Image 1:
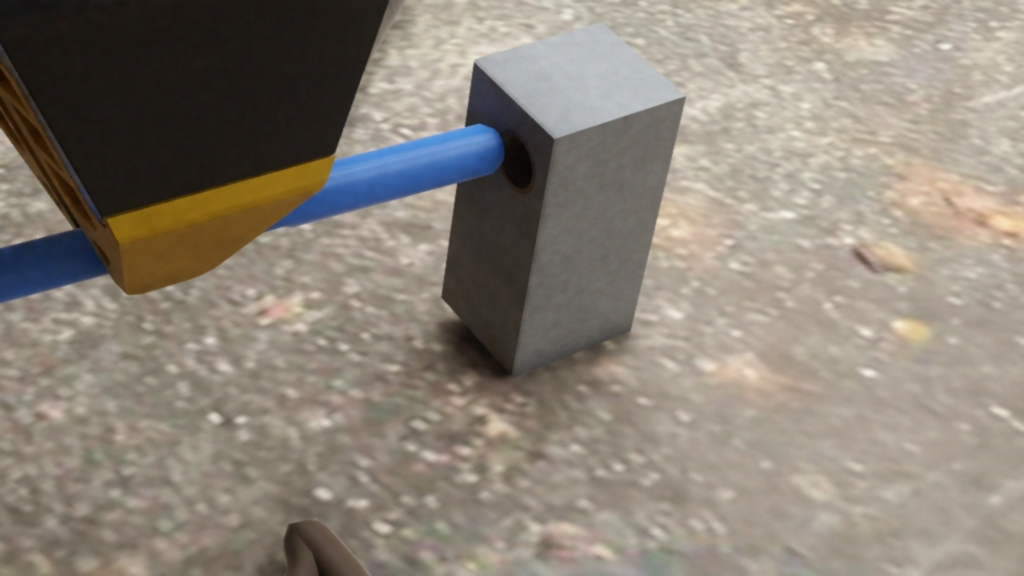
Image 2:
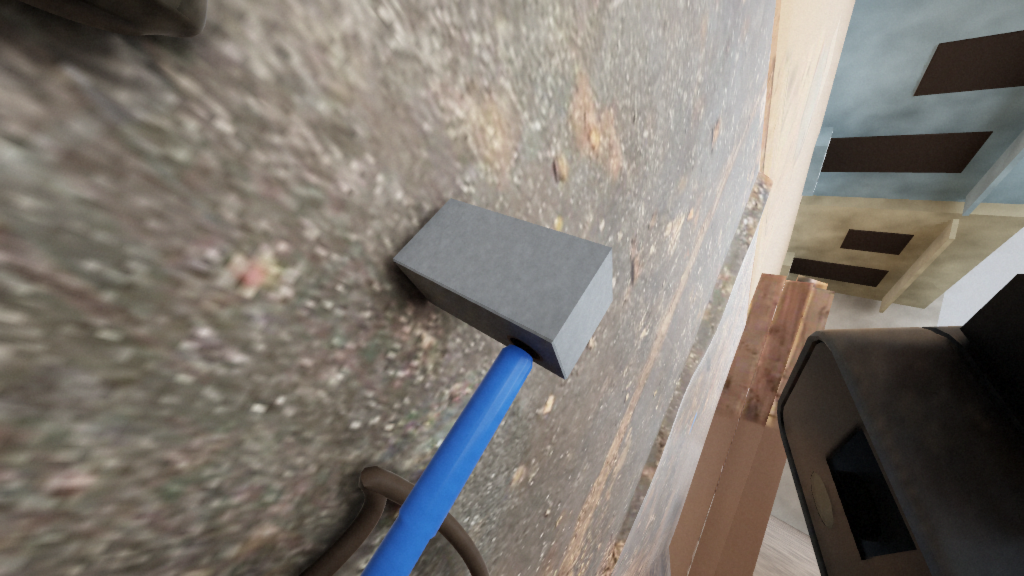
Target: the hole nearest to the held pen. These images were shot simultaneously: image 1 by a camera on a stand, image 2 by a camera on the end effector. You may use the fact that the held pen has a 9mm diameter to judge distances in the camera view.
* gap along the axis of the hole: 2 mm
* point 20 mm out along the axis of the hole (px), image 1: (420, 193)
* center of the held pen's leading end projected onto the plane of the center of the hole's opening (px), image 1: (504, 143)
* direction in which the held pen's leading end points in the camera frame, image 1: [0.82, -0.26, 0.52]
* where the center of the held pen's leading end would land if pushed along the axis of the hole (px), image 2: (525, 344)

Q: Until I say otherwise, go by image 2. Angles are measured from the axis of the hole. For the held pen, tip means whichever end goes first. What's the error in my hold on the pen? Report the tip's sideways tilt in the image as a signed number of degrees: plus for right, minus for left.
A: -2°

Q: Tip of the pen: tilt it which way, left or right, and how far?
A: 2° to the right
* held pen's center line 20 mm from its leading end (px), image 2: (477, 423)
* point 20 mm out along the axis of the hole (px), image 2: (481, 413)
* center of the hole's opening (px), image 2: (524, 348)
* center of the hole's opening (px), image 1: (515, 162)
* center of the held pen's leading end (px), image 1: (493, 146)
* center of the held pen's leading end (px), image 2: (520, 352)
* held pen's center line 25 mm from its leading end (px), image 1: (372, 178)

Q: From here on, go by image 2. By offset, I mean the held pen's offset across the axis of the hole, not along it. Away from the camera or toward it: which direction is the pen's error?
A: Toward the camera.

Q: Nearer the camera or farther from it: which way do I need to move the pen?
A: Farther from it.
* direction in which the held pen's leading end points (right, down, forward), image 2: [0.52, -0.76, 0.38]
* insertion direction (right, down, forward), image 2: [0.56, -0.75, 0.35]

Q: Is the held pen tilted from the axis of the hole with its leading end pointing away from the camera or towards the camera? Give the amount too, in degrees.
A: away, 2°

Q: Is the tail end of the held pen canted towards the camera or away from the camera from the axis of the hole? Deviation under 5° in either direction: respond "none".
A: none

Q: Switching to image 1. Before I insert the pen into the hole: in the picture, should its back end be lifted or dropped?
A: Dropped

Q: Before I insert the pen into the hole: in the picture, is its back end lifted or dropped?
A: Lifted

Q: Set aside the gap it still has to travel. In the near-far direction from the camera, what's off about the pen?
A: It's too far from the camera.

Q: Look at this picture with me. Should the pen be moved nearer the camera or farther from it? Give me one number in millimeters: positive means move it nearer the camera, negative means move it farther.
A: +2 mm
